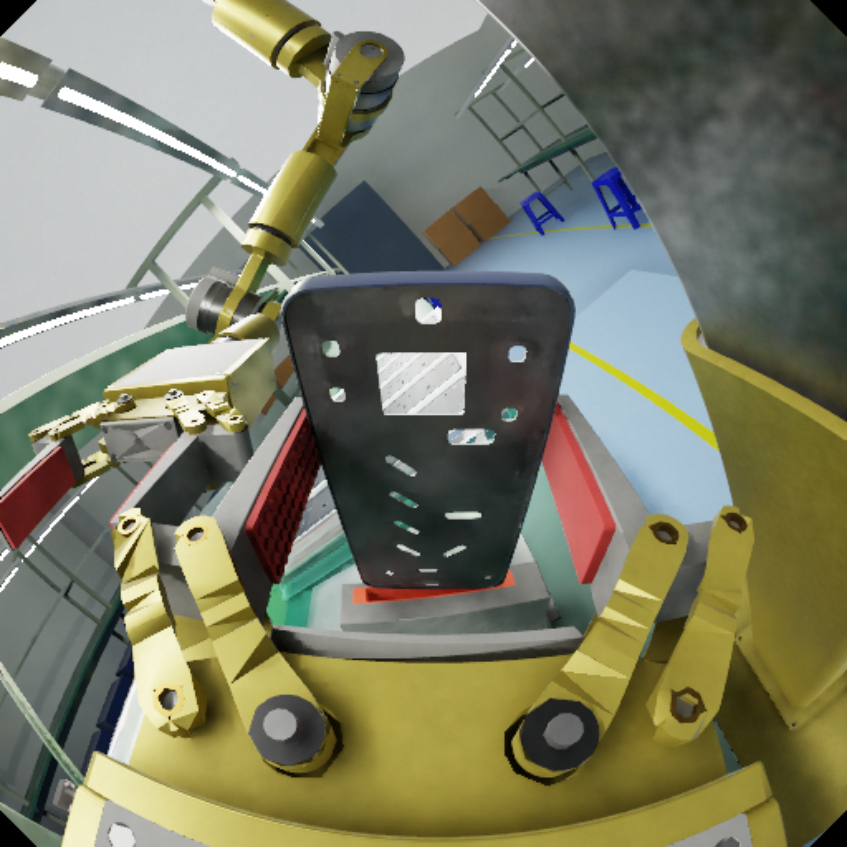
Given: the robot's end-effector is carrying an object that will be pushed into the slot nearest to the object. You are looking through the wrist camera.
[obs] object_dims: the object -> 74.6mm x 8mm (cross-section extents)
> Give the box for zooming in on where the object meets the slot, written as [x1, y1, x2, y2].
[150, 260, 660, 770]
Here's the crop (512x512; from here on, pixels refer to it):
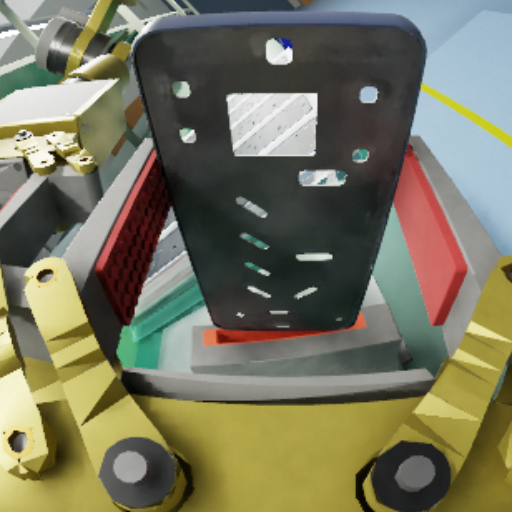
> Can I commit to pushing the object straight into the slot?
No. Tilt the object's back end 10° to the far side, pivoting on its leading end. Twist it 7° counterclockwise, as seen from its back end. Shift the object 2.0 mm to the far side. Then slide it straight in.
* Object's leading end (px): (284, 324)
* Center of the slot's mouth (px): (284, 330)
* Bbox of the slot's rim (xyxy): [216, 314, 353, 343]
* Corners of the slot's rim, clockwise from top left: (216, 330), (350, 314), (353, 327), (216, 343)
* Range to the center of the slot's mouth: 22.6 cm
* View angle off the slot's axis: 33°
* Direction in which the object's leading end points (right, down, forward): [0.03, 0.74, 0.67]
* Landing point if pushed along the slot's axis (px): (284, 333)
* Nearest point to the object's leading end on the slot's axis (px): (284, 321)
